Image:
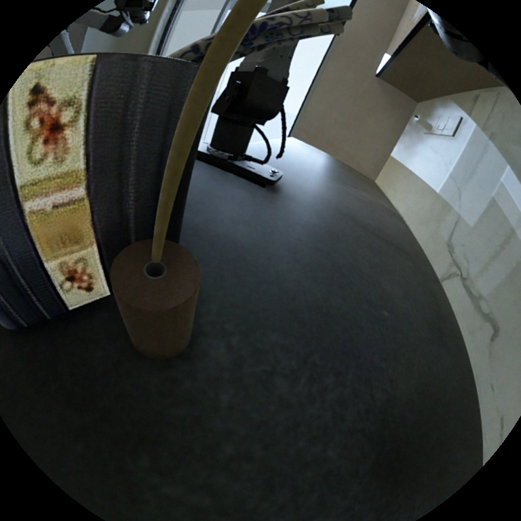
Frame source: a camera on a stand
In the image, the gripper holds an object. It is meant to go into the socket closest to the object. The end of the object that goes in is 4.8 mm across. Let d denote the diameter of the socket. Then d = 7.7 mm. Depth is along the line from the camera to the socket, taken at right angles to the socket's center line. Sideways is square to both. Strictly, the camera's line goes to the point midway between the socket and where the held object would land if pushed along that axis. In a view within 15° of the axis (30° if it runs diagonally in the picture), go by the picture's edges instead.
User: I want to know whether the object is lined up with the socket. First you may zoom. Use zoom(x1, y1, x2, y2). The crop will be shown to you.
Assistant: zoom(100, 200, 200, 300)
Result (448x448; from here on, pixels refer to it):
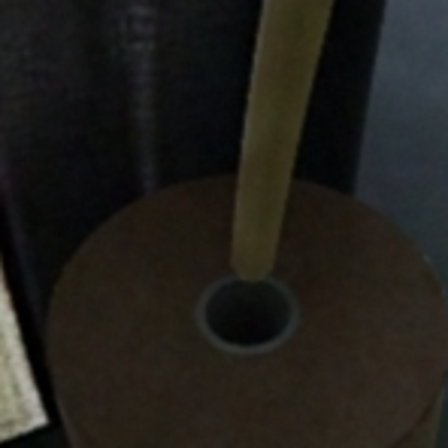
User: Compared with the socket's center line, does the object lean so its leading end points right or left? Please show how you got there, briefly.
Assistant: Leading end at (250, 270)
20 mm back along its center line: (283, 72)
If it were straight, that would be at (254, 73)
The difference has a component of 28.8 px right
At about 13.41 px/mm, that's 28.8 / 13.41 = 2.1 mm
Its top leans asin(2.1 / 20) = 6° that way, so its leading end points left
Final answer: left
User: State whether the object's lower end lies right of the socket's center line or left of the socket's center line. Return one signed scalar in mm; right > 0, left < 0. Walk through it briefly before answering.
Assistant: Leading end at (250, 270), socket at (247, 311)
Gap along the axis ≈ 3.1 mm
Pushed straight in, it lands at (251, 294)
Its miss has a component of 3.8 px right
Scale that way ≈ 11.06 px/mm
Offset = 3.8 / 11.06 = 0.3 mm
Final answer: 0.3
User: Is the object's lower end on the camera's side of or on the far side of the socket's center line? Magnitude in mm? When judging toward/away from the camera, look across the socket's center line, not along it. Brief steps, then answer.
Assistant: Leading end at (250, 270), socket at (247, 311)
Gap along the axis ≈ 3.1 mm
Pushed straight in, it lands at (251, 294)
Its miss has a component of 16.9 px away from the camera
Scale that way ≈ 8.6 px/mm
Offset = 16.9 / 8.6 = 2.0 mm
Final answer: far side, 2.0 mm
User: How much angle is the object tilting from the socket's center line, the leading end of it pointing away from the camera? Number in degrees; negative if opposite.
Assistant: -1
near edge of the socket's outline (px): (249, 346)
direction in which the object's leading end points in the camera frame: [-0.42, 0.71, 0.57]
